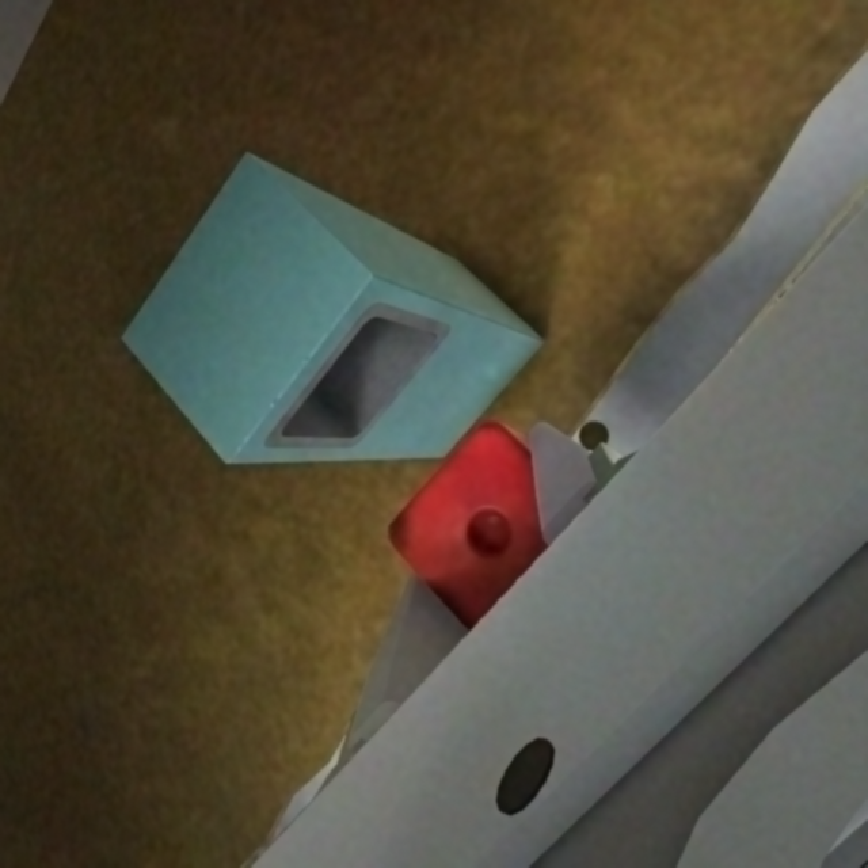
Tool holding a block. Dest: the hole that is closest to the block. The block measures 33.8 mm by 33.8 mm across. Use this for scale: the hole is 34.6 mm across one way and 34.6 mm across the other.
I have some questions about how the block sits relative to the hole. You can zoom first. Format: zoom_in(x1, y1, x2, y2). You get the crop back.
zoom_in(220, 200, 590, 570)
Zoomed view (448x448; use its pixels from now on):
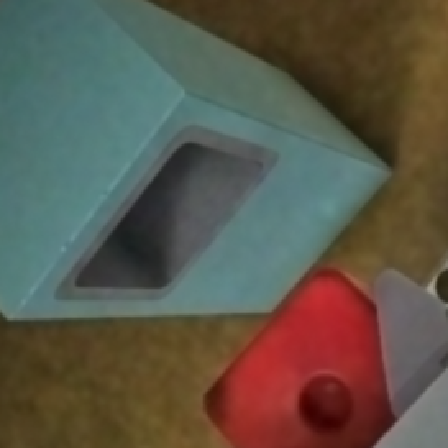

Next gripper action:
Turn the block 9° counterclockwise, as seen from its rear end. Then guide it straight in.

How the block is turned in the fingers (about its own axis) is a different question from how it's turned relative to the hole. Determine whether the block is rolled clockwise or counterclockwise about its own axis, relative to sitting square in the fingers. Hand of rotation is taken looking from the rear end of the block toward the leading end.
Clockwise

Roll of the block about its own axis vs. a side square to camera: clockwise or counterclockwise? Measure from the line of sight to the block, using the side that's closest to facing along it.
Counterclockwise

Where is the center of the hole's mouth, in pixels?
x=173, y=222

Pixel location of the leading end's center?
x=284, y=338

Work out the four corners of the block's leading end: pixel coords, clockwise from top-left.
x=321, y=258, x=366, y=283, x=254, y=404, x=190, y=402

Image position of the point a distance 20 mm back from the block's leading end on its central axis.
x=362, y=416

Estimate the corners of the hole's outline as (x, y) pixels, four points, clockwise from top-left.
x=183, y=139, x=267, y=164, x=166, y=288, x=68, y=287

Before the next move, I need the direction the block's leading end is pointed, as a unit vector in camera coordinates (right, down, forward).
[-0.67, -0.67, 0.32]

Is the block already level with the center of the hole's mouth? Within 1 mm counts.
No

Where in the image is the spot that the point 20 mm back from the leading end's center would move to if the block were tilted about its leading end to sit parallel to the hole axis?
x=361, y=418

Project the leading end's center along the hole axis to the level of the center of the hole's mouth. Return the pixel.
x=173, y=222
